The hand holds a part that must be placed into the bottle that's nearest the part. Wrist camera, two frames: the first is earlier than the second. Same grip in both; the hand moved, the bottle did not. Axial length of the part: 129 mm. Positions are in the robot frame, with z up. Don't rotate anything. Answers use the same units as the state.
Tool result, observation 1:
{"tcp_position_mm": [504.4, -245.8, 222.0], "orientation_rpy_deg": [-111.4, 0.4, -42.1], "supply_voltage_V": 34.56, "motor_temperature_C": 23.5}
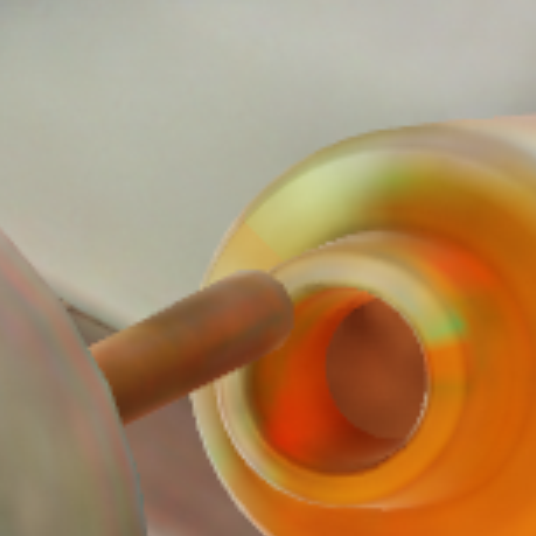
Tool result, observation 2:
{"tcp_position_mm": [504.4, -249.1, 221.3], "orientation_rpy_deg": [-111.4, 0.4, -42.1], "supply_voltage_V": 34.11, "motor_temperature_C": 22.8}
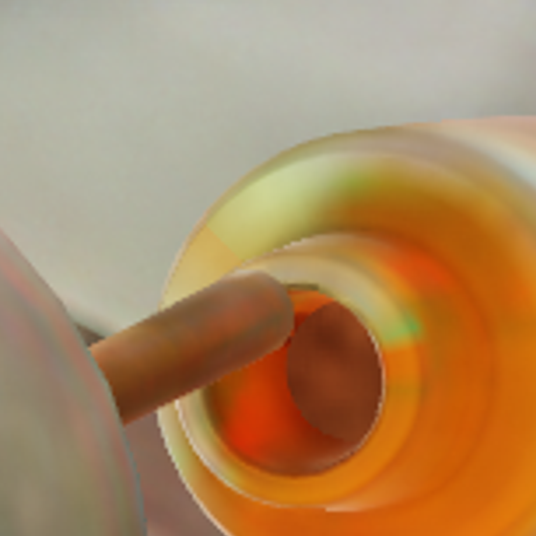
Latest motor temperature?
22.8 C
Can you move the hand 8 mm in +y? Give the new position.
[504.4, -241.1, 221.3]
